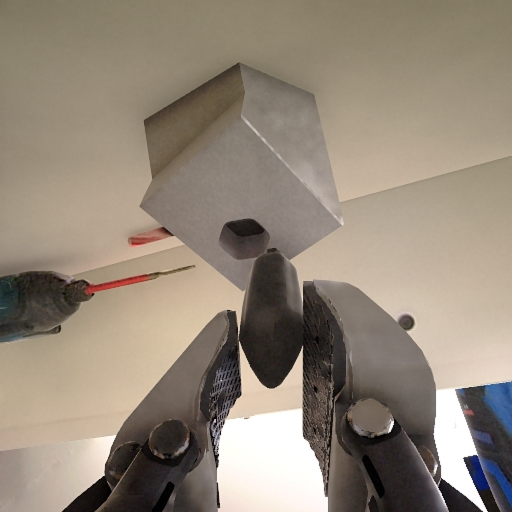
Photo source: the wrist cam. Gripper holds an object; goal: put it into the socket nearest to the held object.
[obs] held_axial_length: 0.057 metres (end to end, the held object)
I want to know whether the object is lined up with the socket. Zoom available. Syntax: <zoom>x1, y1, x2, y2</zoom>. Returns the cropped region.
<zoom>180, 130, 460, 410</zoom>
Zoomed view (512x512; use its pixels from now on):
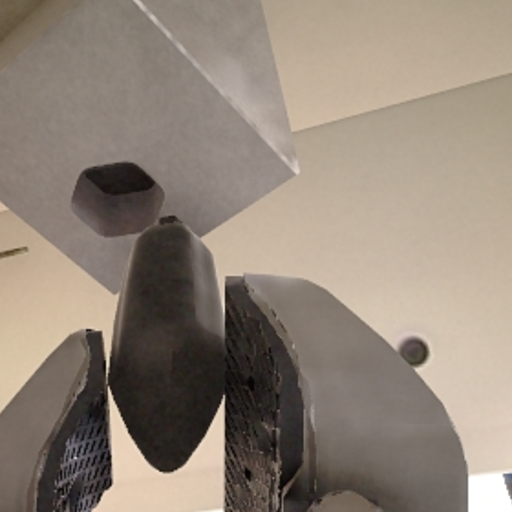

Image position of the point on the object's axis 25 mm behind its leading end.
[168, 312]

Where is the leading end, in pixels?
[169, 226]

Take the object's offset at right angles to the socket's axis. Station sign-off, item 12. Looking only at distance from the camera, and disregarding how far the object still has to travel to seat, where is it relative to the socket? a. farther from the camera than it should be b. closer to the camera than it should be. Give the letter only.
a

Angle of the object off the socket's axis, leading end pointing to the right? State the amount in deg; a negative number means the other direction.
-0.3

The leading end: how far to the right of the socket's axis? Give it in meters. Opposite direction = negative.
0.0108

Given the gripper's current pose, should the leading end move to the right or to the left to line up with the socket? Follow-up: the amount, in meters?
0.0108 m left

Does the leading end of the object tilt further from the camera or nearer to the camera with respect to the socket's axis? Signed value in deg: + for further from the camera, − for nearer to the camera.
0.9

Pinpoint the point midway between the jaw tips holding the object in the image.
[165, 339]

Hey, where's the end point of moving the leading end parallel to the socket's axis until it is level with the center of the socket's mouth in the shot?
[169, 213]

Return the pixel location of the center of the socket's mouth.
[117, 200]

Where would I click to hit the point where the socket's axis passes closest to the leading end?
[115, 213]

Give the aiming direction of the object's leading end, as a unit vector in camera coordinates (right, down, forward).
[0.04, -0.60, 0.80]

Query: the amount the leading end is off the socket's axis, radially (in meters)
0.0111
